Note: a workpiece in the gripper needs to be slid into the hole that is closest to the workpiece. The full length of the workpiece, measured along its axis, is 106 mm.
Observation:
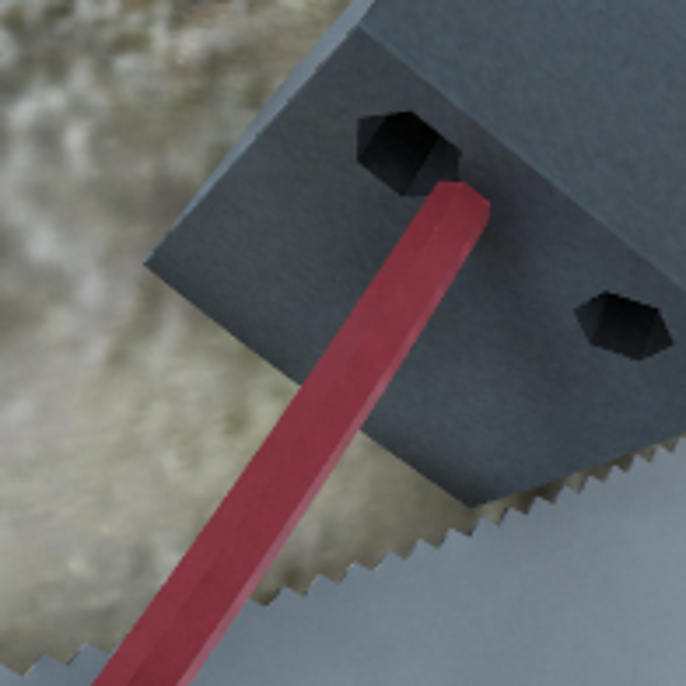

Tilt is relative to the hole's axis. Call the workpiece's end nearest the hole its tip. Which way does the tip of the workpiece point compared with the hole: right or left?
Right
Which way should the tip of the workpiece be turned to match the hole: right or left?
Left
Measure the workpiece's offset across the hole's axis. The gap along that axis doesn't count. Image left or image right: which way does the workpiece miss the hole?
Image right
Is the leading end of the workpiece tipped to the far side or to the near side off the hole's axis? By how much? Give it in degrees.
6 degrees to the near side
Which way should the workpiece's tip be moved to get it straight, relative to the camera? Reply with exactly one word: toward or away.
away
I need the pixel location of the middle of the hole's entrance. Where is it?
[407, 156]
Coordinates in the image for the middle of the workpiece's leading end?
[463, 201]
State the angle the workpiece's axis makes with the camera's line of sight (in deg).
58
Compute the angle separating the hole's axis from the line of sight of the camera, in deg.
51
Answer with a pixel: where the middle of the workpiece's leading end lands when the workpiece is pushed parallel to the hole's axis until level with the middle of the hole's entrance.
[469, 190]
